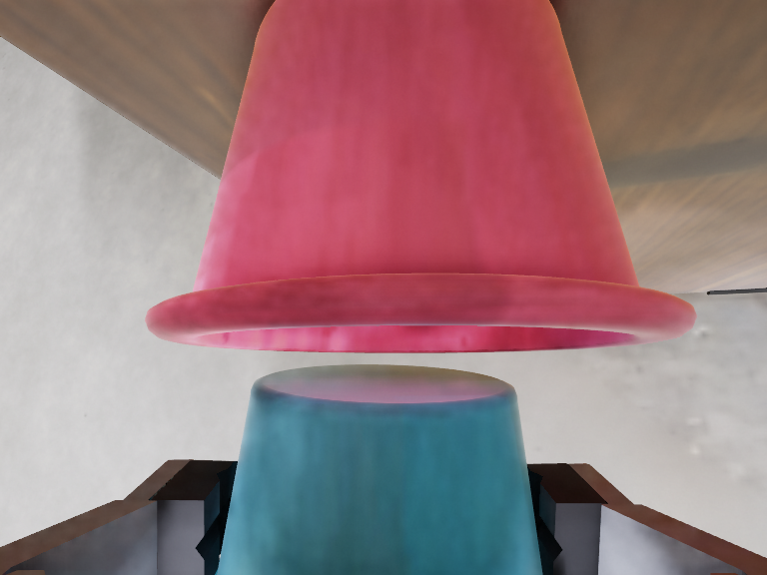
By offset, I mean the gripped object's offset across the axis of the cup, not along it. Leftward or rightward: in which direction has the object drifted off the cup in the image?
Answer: Leftward
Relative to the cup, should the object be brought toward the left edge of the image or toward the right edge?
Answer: It should be brought toward the right edge.
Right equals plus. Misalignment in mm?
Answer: -4.4 mm
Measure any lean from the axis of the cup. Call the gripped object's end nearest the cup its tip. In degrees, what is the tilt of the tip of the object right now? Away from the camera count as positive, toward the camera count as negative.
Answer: -6.4°
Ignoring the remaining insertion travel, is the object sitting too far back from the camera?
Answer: Yes.
